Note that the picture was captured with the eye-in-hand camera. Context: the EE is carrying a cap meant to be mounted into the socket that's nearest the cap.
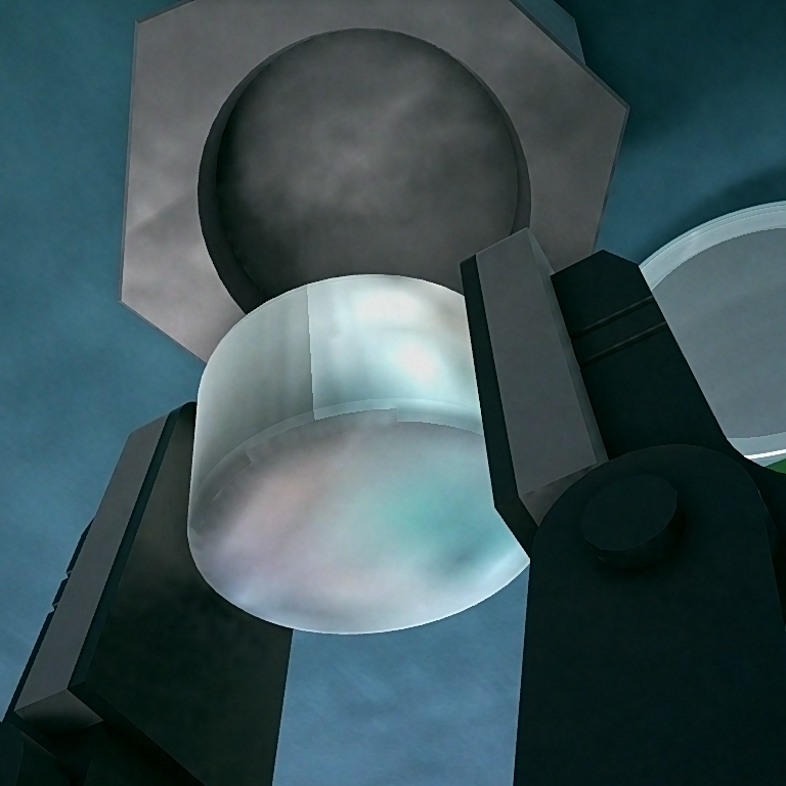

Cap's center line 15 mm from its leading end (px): (376, 511)
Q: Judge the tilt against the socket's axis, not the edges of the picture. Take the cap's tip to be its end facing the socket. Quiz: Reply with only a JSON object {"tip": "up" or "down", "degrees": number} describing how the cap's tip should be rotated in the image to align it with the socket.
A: {"tip": "down", "degrees": 24}
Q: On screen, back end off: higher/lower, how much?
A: Lower, 24°
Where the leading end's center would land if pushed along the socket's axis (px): (363, 351)
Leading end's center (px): (360, 392)
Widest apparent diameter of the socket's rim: 340 px
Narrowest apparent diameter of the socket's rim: 330 px
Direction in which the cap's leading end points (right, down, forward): [-0.12, -0.71, 0.70]
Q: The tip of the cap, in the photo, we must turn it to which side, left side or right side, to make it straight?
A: right
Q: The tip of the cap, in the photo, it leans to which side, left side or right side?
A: left
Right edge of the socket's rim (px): (533, 208)
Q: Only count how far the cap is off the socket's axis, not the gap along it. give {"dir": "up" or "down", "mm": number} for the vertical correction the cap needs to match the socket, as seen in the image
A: {"dir": "up", "mm": 16.2}
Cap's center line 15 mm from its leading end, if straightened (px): (355, 455)
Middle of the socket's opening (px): (364, 208)
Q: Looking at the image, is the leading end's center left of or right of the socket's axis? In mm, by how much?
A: Left, 0.3 mm
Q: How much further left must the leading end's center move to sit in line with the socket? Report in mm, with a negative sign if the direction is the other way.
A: -0.3
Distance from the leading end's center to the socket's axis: 16.2 mm
